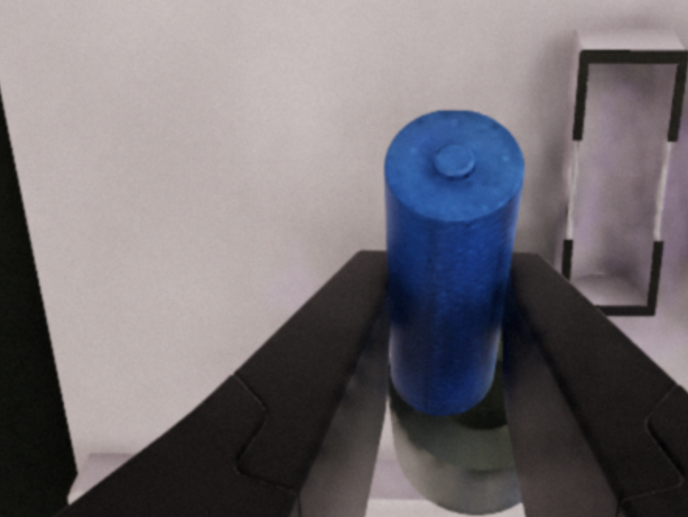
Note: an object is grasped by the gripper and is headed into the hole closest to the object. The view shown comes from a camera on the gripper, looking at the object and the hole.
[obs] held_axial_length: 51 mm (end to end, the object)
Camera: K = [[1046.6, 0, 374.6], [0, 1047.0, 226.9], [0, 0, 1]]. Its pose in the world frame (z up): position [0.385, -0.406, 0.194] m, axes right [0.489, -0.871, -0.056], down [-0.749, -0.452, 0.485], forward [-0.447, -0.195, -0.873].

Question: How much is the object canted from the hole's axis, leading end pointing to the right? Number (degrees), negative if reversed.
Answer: 0
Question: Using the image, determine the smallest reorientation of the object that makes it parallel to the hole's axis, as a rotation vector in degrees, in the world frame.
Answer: [3, -5, 1]
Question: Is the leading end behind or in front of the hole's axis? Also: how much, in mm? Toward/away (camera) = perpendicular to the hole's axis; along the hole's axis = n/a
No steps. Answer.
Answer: In front, 0.9 mm
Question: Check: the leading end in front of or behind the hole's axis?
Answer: In front
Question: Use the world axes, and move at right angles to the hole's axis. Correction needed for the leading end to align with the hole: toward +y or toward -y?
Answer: -y
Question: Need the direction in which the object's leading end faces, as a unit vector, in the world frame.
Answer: [-0.77, -0.44, -0.47]
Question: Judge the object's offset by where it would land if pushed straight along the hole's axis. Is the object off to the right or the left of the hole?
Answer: It's off to the left.
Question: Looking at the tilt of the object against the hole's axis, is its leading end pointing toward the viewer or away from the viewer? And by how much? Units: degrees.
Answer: Toward, 6°
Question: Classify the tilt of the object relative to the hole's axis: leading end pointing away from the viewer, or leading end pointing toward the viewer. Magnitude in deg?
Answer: Toward, 6°
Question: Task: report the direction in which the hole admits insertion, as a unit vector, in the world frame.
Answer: [-0.71, -0.42, -0.56]
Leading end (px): (441, 370)
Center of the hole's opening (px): (480, 377)
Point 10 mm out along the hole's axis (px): (483, 353)
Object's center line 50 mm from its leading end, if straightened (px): (445, 204)
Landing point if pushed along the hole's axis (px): (441, 380)
